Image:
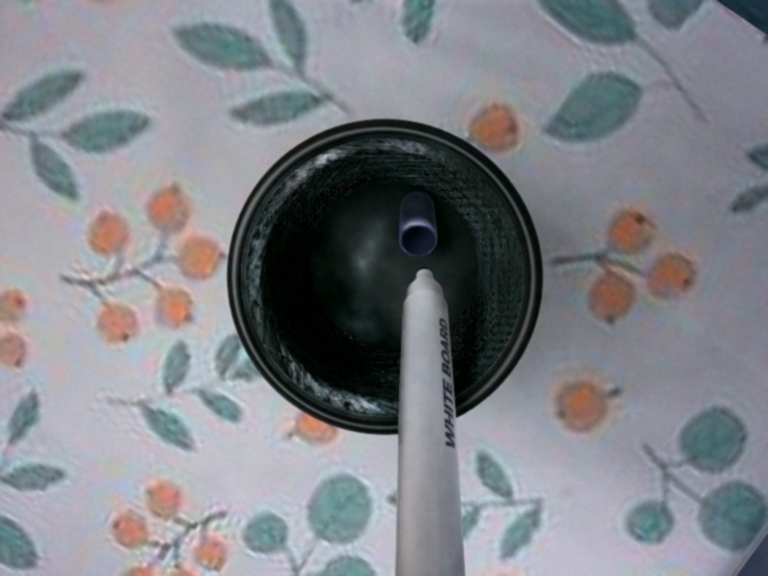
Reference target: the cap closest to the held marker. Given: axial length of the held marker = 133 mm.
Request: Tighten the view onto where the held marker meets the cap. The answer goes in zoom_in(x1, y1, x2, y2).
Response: zoom_in(330, 210, 450, 330)
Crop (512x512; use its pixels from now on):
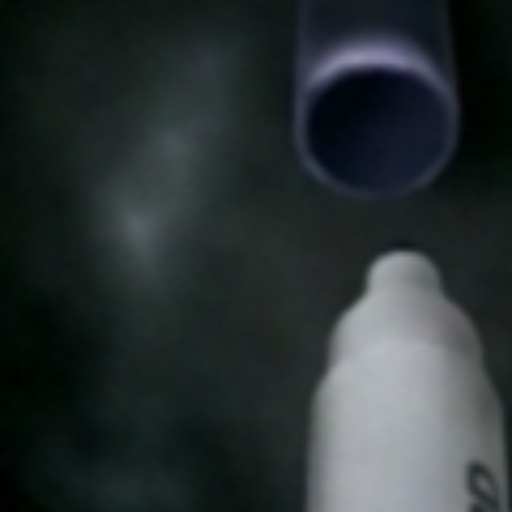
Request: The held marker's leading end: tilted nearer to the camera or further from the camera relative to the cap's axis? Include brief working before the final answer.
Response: If it were straight, the held marker would be seen about 35° from end-on
It's seen about 32° from end-on
Its back end leans 35 - 32 = 3° nearer to the camera, so its leading end points further from the camera
Answer: further
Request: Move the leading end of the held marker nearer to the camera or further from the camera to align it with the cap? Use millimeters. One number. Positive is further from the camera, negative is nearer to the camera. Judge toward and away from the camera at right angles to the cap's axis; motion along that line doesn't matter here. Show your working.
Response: Leading end at (402, 246), cap at (376, 131)
Gap along the axis ≈ 16.9 mm
Pushed straight in, it lands at (397, 146)
Its miss has a component of 16.8 px further from the camera
Scale that way ≈ 8.82 px/mm
Offset = 16.8 / 8.82 = 1.9 mm
Answer: -1.9
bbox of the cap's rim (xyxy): [306, 70, 446, 189]
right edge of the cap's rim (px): (447, 127)
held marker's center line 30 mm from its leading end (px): (406, 447)
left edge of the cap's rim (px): (305, 134)
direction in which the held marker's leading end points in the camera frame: [0.05, -0.56, 0.82]
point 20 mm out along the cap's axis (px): (380, 249)
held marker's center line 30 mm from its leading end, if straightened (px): (412, 460)
